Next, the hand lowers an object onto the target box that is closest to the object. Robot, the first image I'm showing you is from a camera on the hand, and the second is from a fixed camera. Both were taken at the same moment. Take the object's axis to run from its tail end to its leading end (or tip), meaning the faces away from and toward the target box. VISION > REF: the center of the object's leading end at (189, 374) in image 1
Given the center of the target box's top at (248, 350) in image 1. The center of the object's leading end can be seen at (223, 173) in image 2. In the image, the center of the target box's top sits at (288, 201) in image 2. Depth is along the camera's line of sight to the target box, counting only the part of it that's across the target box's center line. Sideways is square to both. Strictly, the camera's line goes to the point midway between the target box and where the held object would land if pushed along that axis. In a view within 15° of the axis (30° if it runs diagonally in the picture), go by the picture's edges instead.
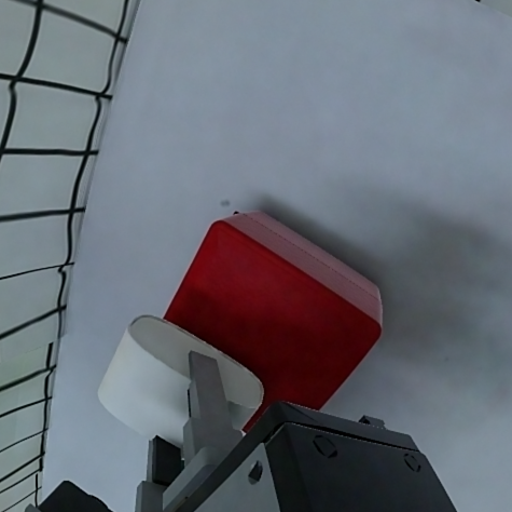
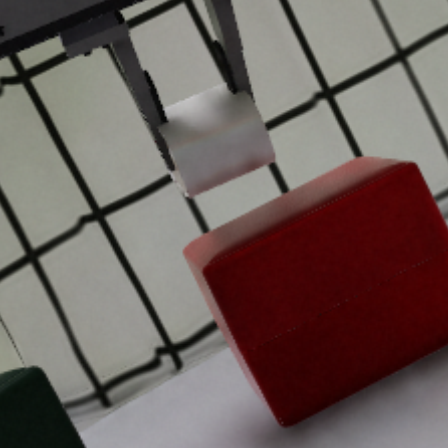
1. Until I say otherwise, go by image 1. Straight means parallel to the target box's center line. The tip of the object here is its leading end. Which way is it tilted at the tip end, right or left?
left
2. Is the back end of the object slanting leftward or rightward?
It slants rightward.
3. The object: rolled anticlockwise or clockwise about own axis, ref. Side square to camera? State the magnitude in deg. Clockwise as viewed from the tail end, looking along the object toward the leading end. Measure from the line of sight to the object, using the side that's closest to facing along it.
2.4 degrees clockwise
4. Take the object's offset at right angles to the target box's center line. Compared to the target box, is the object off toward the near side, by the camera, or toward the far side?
Toward the far side, 21 mm.
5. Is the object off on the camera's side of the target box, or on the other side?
the other side
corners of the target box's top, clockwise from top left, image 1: (218, 239), (363, 336), (271, 443), (154, 358)
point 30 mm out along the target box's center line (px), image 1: (229, 375)
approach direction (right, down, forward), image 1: [0.48, -0.19, 0.85]
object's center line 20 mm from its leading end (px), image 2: (207, 133)
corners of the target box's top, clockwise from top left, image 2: (194, 236), (352, 156), (393, 162), (214, 252)
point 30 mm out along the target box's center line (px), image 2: (258, 141)
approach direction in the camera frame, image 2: [0.43, 0.88, 0.20]
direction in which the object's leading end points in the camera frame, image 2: [0.34, 0.87, 0.35]
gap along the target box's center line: 23 mm
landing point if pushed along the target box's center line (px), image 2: (245, 217)
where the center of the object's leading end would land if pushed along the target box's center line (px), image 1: (206, 356)
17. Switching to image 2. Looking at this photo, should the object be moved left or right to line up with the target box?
It should be moved right.
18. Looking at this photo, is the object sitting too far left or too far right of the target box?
It's sitting too far left.
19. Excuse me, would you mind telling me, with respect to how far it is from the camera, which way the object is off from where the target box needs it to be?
Too far from the camera
